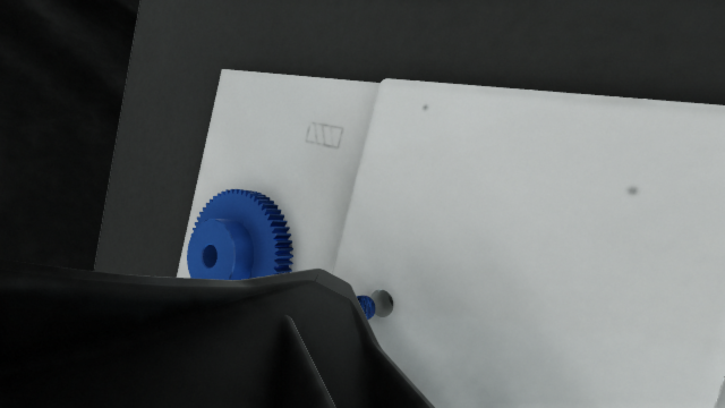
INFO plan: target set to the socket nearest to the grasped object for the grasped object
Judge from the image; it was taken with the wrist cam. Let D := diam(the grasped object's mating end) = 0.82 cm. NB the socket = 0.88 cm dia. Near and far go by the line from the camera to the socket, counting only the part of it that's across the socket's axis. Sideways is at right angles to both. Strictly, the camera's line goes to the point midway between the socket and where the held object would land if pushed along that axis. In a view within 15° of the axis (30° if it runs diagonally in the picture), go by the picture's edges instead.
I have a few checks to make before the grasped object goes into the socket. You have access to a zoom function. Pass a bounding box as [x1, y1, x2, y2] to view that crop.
[300, 260, 420, 380]
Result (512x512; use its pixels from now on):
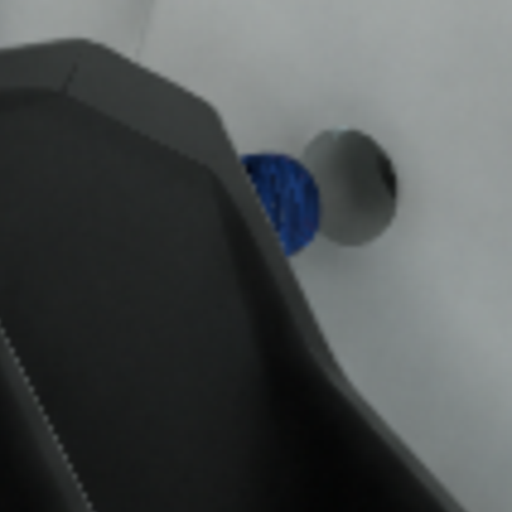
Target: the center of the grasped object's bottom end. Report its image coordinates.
(274, 205)
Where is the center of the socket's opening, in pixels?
(345, 186)
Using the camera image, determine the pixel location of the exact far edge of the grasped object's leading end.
(230, 219)
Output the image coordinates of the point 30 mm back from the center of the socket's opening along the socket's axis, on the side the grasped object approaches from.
(114, 263)
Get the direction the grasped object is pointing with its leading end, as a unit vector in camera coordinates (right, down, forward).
[0.47, 0.14, 0.87]
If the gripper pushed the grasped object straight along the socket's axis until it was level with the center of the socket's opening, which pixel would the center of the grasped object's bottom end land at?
(307, 194)
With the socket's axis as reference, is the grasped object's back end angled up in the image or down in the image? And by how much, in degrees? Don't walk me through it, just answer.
2.3 deg up
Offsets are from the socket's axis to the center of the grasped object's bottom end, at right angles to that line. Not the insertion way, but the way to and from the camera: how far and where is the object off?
3.6 mm too far from the camera
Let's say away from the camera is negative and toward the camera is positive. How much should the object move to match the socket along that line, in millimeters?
+3.6 mm
